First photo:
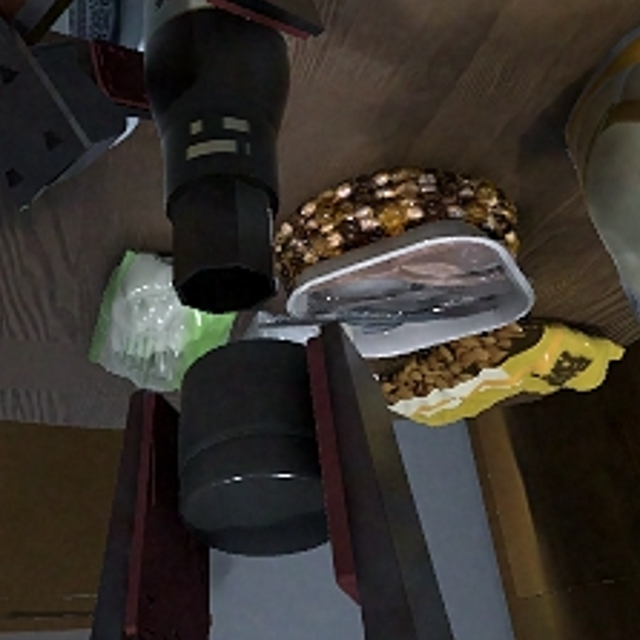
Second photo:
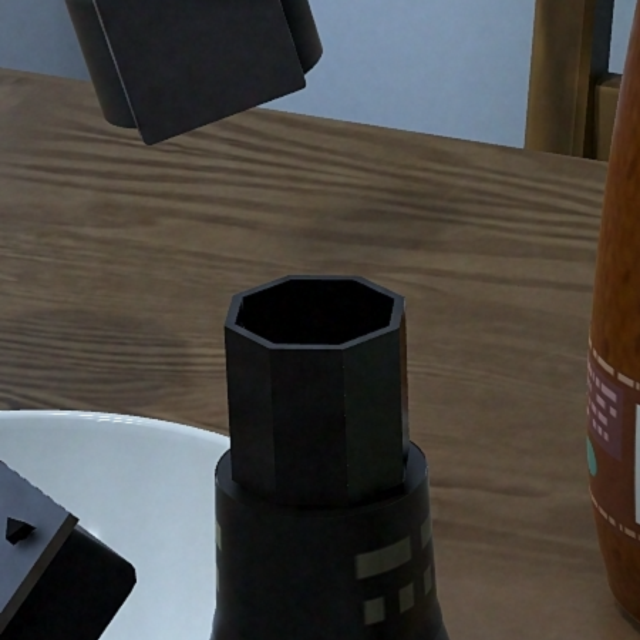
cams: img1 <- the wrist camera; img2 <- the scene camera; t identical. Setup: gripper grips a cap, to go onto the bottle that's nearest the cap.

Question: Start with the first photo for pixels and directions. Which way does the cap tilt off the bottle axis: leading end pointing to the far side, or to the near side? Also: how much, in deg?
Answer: 15° to the far side
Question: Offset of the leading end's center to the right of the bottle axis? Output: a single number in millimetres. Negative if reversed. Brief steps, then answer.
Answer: Leading end at [260, 388], bottle at [226, 290]
Gap along the axis ≈ 30.6 mm
Pushed straight on, it lands at [251, 257]
Its miss has a component of 26.8 px right
Scale that way ≈ 4.35 px/mm
Offset = 26.8 / 4.35 = 6.2 mm
Answer: 6.2
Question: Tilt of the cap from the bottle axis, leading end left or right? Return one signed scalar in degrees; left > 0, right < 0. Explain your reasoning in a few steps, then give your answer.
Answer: Leading end at [260, 388]
20 mm back along its center line: [266, 483]
If it were straight, that would be at [267, 493]
The difference has a component of 0.9 px left
At about 5.61 px/mm, that's 0.9 / 5.61 = 0.2 mm
Its tail end leans asin(0.2 / 20) = 1° that way, so its leading end points right
Answer: -1
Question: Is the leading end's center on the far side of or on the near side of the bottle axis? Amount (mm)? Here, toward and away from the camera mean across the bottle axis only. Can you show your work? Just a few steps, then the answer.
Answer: The first photo: leading end at [260, 388], bottle at [226, 290]
The second photo: leading end at [212, 80], bottle at [315, 311]
Let g be the gap along the axis, d the offset away from the first photo's camera, and s the offset to the right in the first photo
s ≈ 6.2 mm
In the first photo it looks 19.7 mm out along the axis: 0.88 g + 0.48 d - 0.01 s = 19.7
In the second photo it looks -12.9 mm across the axis (right is positive): 0.97 d + 0.23 s = -12.9
Solving: g = 30.5 mm, d = -14.8 mm
Answer: 14.8 mm to the near side
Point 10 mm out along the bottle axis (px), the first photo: [227, 328]
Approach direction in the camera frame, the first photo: [-0.04, -0.84, 0.55]
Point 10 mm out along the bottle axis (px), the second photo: [313, 244]
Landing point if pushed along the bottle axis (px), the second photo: [222, 286]
